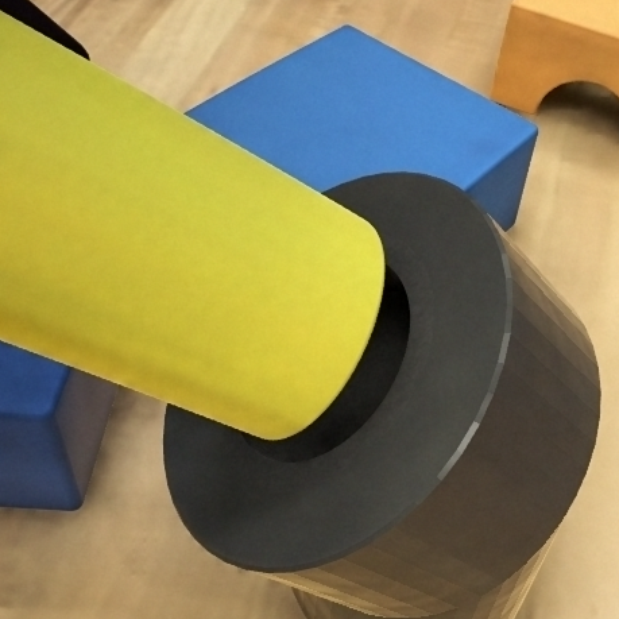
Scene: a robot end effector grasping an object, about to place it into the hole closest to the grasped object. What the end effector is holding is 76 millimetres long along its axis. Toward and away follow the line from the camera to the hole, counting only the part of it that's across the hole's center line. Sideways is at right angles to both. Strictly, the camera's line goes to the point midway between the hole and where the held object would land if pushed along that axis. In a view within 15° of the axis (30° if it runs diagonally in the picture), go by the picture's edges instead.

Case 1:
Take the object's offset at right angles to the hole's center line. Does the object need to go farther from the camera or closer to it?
Farther from the camera, by 7.1 mm.
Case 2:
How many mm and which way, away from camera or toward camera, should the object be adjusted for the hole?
7.1 mm away from the camera.
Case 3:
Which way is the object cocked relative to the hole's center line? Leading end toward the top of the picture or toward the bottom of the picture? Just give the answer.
up
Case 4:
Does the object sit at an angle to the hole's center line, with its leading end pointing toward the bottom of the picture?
no
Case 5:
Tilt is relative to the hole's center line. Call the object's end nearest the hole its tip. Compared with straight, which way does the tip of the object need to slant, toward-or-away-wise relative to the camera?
Away from the camera
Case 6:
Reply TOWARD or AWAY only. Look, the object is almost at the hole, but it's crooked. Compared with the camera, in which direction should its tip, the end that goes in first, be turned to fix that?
AWAY
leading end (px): [312, 328]
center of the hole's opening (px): [317, 354]
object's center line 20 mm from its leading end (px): [204, 276]
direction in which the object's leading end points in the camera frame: [0.73, 0.37, 0.57]
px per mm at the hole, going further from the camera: 3.8
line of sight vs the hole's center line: 49°
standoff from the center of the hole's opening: 10.4 mm
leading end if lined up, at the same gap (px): [278, 328]
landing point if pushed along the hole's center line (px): [350, 355]
